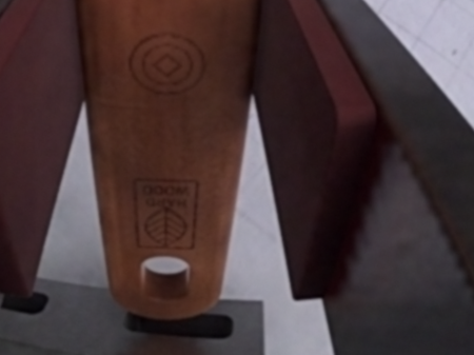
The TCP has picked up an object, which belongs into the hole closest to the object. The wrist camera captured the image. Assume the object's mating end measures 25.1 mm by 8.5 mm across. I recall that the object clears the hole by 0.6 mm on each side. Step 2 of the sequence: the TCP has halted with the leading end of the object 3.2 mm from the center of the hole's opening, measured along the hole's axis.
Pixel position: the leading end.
(165, 308)

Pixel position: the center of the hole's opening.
(178, 323)

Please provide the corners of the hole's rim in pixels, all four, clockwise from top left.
(128, 306), (234, 314), (232, 340), (120, 330)

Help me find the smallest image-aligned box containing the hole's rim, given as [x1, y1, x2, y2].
[120, 306, 234, 340]

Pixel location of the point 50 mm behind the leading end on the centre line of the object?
(166, 178)

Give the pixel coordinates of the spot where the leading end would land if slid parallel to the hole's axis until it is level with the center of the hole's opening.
(165, 317)

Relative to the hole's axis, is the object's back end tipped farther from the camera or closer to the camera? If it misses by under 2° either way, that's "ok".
closer

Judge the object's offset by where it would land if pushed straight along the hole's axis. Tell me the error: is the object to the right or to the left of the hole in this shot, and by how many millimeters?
To the left, 3.2 millimeters

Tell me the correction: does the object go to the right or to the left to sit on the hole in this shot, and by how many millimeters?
To the right, 3.2 millimeters

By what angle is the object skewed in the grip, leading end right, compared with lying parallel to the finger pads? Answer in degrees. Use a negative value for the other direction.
-1.2

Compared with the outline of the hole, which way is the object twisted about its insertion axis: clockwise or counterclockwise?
It's twisted counterclockwise.

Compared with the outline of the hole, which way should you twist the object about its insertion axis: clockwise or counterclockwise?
Twist it clockwise.

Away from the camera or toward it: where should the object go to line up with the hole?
Toward it

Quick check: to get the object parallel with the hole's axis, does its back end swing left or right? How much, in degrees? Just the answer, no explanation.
left, 0.4°
